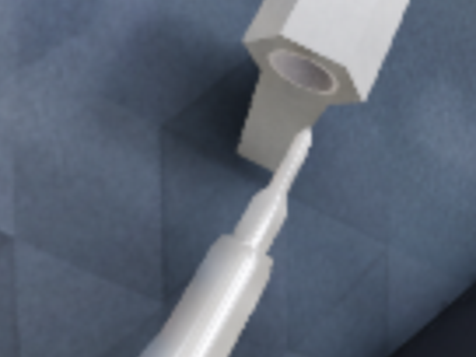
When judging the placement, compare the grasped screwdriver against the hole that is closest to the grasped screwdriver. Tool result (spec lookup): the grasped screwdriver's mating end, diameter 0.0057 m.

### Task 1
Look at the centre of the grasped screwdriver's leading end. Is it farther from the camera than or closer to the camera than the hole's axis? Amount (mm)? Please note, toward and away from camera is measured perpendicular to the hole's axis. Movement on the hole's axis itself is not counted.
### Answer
4.7 mm closer
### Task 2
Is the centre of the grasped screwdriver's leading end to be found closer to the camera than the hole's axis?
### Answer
Yes
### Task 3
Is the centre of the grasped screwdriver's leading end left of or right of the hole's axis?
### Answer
Right
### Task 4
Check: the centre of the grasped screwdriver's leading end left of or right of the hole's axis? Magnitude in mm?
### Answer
3.5 mm right
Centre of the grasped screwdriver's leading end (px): [310, 126]
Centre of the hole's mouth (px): [302, 72]
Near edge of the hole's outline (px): [308, 60]
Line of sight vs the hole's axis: 68 deg
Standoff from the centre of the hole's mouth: 7.3 mm
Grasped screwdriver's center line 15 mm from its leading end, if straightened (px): [249, 247]
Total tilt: 1 deg
